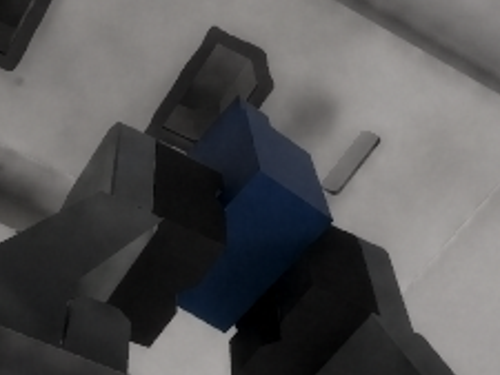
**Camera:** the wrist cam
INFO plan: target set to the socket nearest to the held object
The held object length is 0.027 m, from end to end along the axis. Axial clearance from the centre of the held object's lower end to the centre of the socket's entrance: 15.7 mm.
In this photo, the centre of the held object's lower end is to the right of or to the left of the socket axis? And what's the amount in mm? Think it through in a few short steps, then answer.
Leading end at x=222, y=149, socket at x=214, y=99
Gap along the axis ≈ 15.7 mm
Pushed straight in, it lands at x=217, y=99
Its miss has a component of 2.8 px to the right
Scale that way ≈ 5.97 px/mm
Offset = 2.8 / 5.97 = 0.5 mm
Answer: Right, 0.5 mm
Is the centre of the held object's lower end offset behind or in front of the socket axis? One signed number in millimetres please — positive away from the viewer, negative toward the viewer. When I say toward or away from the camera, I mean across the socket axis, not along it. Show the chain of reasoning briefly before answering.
Leading end at x=222, y=149, socket at x=214, y=99
Gap along the axis ≈ 15.7 mm
Pushed straight in, it lands at x=217, y=99
Its miss has a component of 0.1 px toward the viewer
Scale that way ≈ 5.21 px/mm
Offset = 0.1 / 5.21 = 0.0 mm
Answer: 0.0
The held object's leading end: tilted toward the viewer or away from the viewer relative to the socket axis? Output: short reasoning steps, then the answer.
Leading end at x=222, y=149
20 mm back along its center line: x=235, y=223
If it were straight, that would be at x=230, y=231
The difference has a component of 7.2 px toward the viewer
At about 6.17 px/mm, that's 7.2 / 6.17 = 1.2 mm
Its back end leans asin(1.2 / 20) = 3° that way, so its leading end points away from the viewer
Answer: Away
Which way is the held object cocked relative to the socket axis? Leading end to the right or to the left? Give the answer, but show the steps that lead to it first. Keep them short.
Leading end at x=222, y=149
20 mm back along its center line: x=235, y=223
If it were straight, that would be at x=230, y=231
The difference has a component of 6.1 px to the right
At about 7.7 px/mm, that's 6.1 / 7.7 = 0.8 mm
Its back end leans asin(0.8 / 20) = 2° that way, so its leading end points to the left
Answer: Left
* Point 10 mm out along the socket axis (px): x=217, y=130
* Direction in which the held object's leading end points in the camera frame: [-0.10, -0.41, 0.91]
